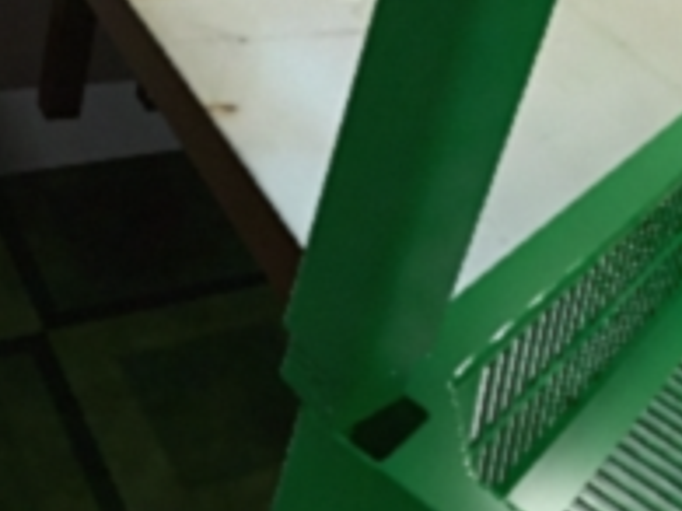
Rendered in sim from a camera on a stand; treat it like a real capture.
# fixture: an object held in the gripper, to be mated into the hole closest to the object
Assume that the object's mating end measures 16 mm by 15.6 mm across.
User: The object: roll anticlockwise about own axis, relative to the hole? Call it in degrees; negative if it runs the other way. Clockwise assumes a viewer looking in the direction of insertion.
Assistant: -10

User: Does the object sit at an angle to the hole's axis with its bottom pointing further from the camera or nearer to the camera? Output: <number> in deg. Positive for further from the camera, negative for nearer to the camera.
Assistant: 0

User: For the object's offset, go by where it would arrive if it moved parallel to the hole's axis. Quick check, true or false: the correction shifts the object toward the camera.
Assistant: False

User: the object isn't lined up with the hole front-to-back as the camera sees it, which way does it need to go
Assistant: back, away from the camera

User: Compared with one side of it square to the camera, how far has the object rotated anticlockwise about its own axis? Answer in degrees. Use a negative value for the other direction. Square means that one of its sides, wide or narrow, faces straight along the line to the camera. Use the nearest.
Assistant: -35
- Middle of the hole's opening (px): [370, 411]
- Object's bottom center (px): [339, 385]
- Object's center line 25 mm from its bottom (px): [375, 271]
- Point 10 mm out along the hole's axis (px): [384, 368]
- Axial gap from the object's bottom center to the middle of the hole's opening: 4.8 mm
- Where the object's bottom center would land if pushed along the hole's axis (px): [332, 406]
